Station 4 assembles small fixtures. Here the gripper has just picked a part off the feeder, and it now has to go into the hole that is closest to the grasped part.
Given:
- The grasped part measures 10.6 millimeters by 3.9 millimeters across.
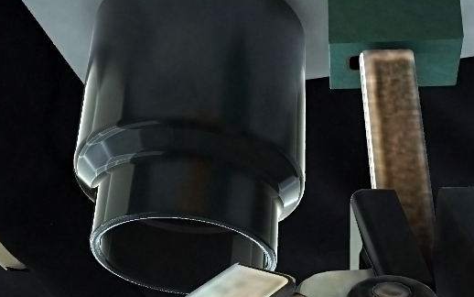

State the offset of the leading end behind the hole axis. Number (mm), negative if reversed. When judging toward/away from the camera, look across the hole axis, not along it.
-4.5
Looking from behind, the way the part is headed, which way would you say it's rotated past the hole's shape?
Clockwise.
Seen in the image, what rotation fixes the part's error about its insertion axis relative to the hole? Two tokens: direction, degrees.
anticlockwise 4
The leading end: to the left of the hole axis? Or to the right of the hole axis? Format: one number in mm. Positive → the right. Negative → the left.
1.6
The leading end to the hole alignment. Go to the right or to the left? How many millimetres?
Left, 1.6 mm
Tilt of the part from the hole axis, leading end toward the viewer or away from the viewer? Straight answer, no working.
Toward
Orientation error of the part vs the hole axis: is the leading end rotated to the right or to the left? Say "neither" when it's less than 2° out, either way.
Left
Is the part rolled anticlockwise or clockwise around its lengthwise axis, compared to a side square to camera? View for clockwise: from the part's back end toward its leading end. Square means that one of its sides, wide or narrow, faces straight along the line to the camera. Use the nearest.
Clockwise
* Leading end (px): (385, 53)
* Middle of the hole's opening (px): (377, 62)
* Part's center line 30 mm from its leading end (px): (400, 185)
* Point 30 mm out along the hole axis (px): (383, 190)
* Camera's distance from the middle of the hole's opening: 20.5 cm
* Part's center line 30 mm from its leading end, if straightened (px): (392, 183)
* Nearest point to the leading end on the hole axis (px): (378, 67)
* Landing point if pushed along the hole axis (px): (385, 48)
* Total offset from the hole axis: 4.8 mm
